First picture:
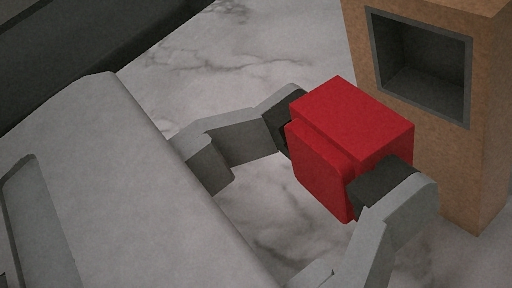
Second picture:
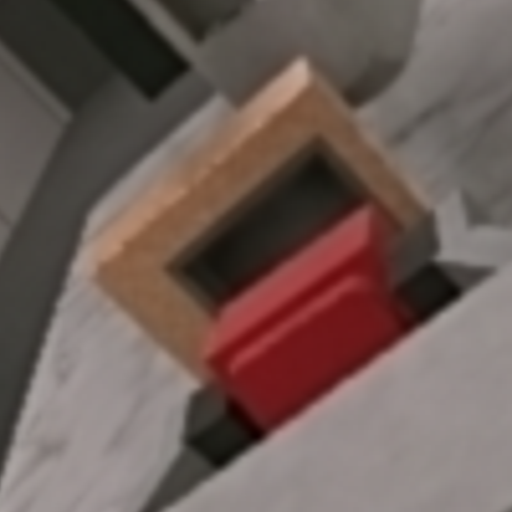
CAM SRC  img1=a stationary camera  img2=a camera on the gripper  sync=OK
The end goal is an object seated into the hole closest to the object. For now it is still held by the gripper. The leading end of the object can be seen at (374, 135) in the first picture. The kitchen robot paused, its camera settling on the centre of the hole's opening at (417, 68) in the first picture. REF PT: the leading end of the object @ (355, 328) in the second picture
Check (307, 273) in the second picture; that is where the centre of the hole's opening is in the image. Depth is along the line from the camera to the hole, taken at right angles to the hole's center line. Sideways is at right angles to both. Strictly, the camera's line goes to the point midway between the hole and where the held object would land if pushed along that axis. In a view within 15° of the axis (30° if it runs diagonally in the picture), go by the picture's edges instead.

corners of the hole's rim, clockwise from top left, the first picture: (370, 12), (465, 41), (463, 123), (381, 87)
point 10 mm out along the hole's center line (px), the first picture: (397, 86)
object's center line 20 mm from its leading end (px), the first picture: (324, 169)
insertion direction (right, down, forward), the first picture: [0.72, -0.63, 0.27]
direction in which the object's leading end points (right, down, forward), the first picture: [0.82, -0.51, 0.26]
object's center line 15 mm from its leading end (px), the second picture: (349, 369)
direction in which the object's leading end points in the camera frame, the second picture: [0.10, -0.44, 0.89]
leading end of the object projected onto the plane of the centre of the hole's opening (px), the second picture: (340, 263)
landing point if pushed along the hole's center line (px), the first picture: (432, 79)
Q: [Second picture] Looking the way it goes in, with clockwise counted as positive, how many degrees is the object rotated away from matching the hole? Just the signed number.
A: +2
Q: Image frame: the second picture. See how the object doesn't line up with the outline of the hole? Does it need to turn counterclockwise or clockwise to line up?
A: counterclockwise
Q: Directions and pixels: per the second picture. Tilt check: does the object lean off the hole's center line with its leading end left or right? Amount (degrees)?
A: right, 9°
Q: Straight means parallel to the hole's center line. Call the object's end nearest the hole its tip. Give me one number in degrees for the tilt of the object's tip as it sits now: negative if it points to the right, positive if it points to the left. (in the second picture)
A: -9°
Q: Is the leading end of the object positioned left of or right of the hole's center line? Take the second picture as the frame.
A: right
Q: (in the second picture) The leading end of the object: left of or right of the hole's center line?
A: right
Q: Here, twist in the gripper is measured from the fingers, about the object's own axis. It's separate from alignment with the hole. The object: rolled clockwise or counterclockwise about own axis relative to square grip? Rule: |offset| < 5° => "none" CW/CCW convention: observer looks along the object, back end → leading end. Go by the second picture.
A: none
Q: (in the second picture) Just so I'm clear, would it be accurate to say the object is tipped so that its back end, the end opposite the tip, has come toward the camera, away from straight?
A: Yes
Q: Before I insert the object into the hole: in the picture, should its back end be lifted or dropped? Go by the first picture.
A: Dropped
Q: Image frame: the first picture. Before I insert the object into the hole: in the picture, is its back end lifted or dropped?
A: Lifted
